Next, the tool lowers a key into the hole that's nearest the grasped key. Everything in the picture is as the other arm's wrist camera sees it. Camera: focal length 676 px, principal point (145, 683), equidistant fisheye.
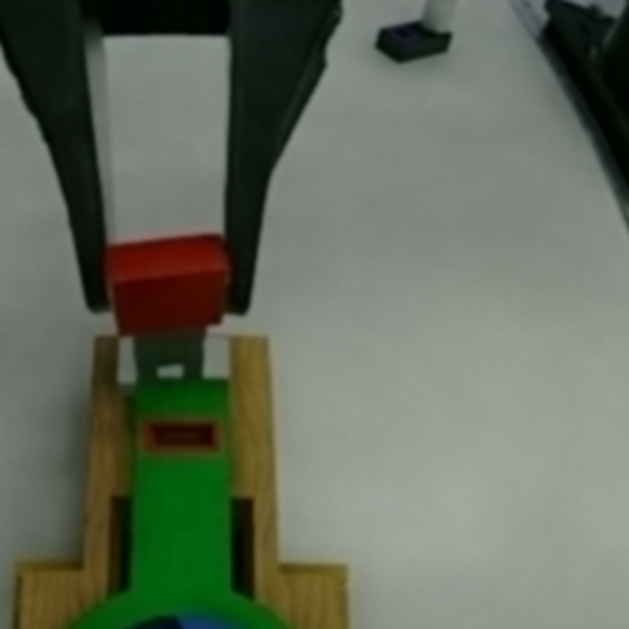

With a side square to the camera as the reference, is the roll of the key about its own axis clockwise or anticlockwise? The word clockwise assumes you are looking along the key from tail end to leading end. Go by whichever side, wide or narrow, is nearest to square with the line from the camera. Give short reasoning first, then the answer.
Across its leading end, its midline runs from (140, 385) to (198, 377)
Square to the camera, that would run from (140, 382) to (198, 380)
So it's rolled about 7° anticlockwise
=> Anticlockwise
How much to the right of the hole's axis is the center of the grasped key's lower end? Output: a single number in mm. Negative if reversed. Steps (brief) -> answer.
Leading end at (169, 381), hole at (181, 435)
Gap along the axis ≈ 32.3 mm
Pushed straight in, it lands at (171, 435)
Its miss has a component of 9.7 px to the left
Scale that way ≈ 3.44 px/mm
Offset = 9.7 / 3.44 = 2.8 mm
=> -2.8
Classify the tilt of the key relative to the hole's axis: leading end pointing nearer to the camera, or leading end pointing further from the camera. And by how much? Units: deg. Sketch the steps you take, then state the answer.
Leading end at (169, 381)
50 mm back along its center line: (165, 261)
If it were straight, that would be at (163, 252)
The difference has a component of 8.8 px nearer to the camera
At about 3.92 px/mm, that's 8.8 / 3.92 = 2.2 mm
Its tail end leans asin(2.2 / 50) = 3° that way, so its leading end points further from the camera
=> Further, 3 degrees
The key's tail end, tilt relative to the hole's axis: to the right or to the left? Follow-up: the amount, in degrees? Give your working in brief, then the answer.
Leading end at (169, 381)
50 mm back along its center line: (165, 261)
If it were straight, that would be at (163, 252)
The difference has a component of 1.7 px to the right
At about 5.52 px/mm, that's 1.7 / 5.52 = 0.3 mm
Its tail end leans asin(0.3 / 50) = 0° that way
=> 0 degrees
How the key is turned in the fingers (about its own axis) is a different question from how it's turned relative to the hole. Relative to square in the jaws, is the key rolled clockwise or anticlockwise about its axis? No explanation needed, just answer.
Anticlockwise
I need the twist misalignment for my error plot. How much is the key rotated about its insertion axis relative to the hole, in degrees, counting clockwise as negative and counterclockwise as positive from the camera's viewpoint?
9°
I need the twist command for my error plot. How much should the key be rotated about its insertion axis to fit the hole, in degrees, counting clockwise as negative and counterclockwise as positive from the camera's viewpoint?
-9°
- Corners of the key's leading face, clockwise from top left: (139, 379), (197, 372), (199, 383), (141, 391)
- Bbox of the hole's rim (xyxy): [151, 425, 211, 446]
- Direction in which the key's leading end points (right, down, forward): [0.05, 0.03, 1.00]
